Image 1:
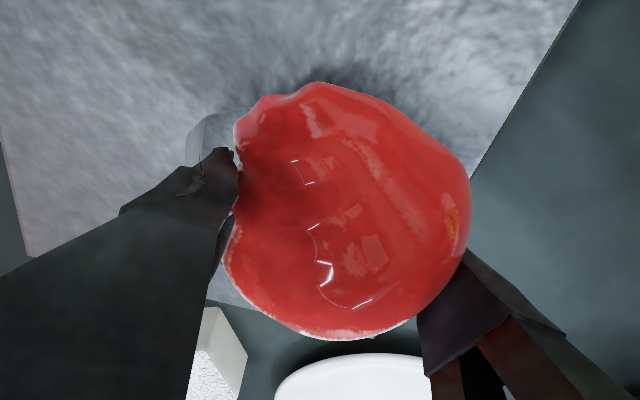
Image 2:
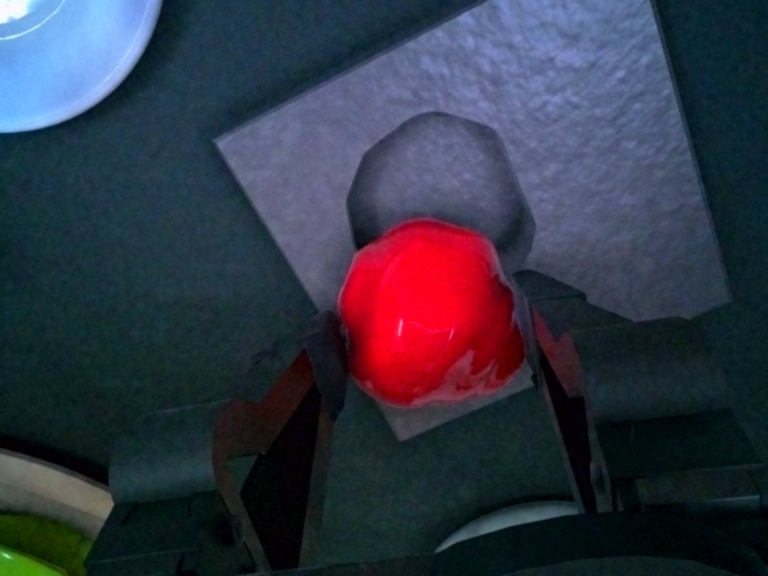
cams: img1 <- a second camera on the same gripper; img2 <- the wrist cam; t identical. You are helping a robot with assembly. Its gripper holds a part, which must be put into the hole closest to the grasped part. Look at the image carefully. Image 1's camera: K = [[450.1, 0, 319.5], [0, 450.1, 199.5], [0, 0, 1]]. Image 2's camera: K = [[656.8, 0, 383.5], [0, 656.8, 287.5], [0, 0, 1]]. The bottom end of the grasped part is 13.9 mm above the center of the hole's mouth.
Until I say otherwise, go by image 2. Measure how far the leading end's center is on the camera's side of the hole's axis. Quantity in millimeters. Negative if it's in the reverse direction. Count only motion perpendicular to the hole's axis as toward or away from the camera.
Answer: -21
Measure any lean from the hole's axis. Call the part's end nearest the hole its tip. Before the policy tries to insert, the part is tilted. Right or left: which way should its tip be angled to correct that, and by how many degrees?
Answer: Left, 7.5 degrees
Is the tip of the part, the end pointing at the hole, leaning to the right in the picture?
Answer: Yes
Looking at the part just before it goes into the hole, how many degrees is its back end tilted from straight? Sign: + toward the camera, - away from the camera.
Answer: +2.7°
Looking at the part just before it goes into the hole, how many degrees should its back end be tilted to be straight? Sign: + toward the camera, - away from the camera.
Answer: -2.7°
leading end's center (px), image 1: (332, 198)
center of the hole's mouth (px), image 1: (268, 206)
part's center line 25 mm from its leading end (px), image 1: (336, 300)
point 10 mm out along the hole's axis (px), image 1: (261, 232)
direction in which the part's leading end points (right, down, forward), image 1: [-0.01, -0.70, 0.71]
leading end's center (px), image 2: (434, 312)
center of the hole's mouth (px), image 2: (441, 215)
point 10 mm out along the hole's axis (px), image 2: (447, 229)
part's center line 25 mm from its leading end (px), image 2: (433, 363)
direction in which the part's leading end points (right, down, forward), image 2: [0.07, -0.46, 0.89]
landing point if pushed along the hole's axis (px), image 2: (427, 289)
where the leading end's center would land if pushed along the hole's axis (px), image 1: (336, 161)
